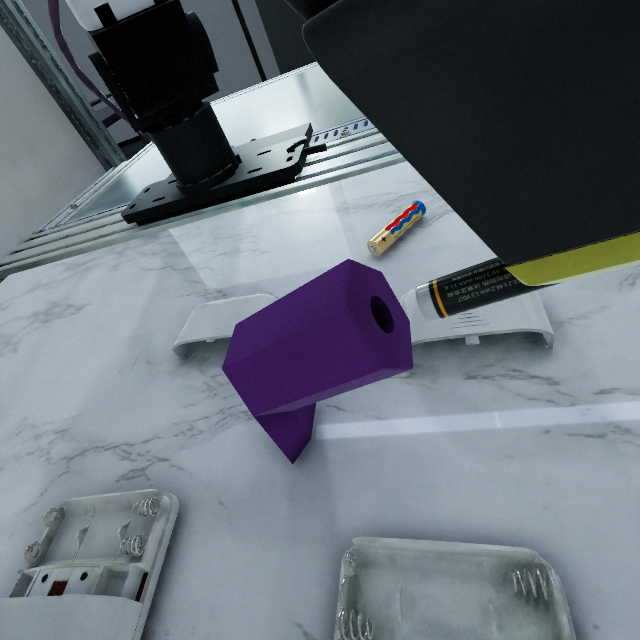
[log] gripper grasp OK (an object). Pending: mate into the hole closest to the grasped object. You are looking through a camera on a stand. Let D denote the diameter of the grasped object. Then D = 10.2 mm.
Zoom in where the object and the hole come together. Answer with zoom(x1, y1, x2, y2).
zoom(330, 210, 560, 440)
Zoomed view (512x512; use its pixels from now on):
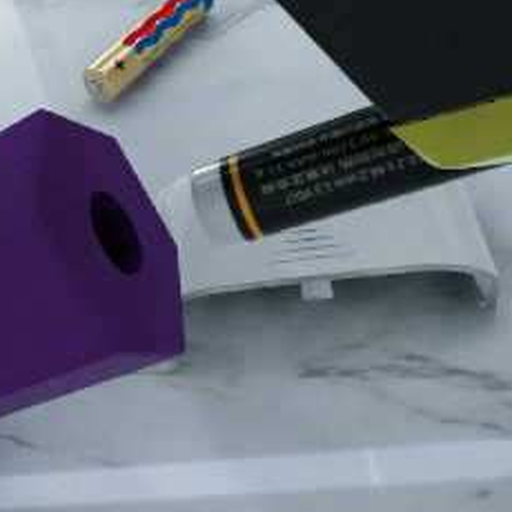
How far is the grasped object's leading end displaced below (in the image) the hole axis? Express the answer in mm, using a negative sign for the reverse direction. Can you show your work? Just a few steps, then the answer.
Leading end at x=203, y=210, hole at x=116, y=232
Gap along the axis ≈ 10.8 mm
Pushed straight in, it lands at x=124, y=245
Its miss has a component of 14.7 px down in the image
Scale that way ≈ 8.12 px/mm
Offset = 14.7 / 8.12 = 1.8 mm
Final answer: +1.8
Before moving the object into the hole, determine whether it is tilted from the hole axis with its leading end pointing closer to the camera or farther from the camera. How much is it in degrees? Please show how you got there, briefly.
Leading end at x=203, y=210
20 mm back along its center line: x=385, y=151
If it were straight, that would be at x=376, y=134
The difference has a component of 2.3 px farther from the camera
At about 1.29 px/mm, that's 2.3 / 1.29 = 1.8 mm
Its back end leans asin(1.8 / 20) = 5° that way, so its leading end points closer to the camera
Final answer: Closer, 5 degrees
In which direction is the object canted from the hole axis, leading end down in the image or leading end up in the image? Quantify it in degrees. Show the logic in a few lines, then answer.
Leading end at x=203, y=210
20 mm back along its center line: x=385, y=151
If it were straight, that would be at x=376, y=134
The difference has a component of 19.8 px down in the image
At about 9.6 px/mm, that's 19.8 / 9.6 = 2.1 mm
Its back end leans asin(2.1 / 20) = 6° that way, so its leading end points up in the image
Final answer: Up, 6 degrees
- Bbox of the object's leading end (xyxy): [185, 169, 219, 252]
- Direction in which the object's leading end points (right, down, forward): [-0.83, 0.29, 0.47]
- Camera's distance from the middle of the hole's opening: 10.5 cm
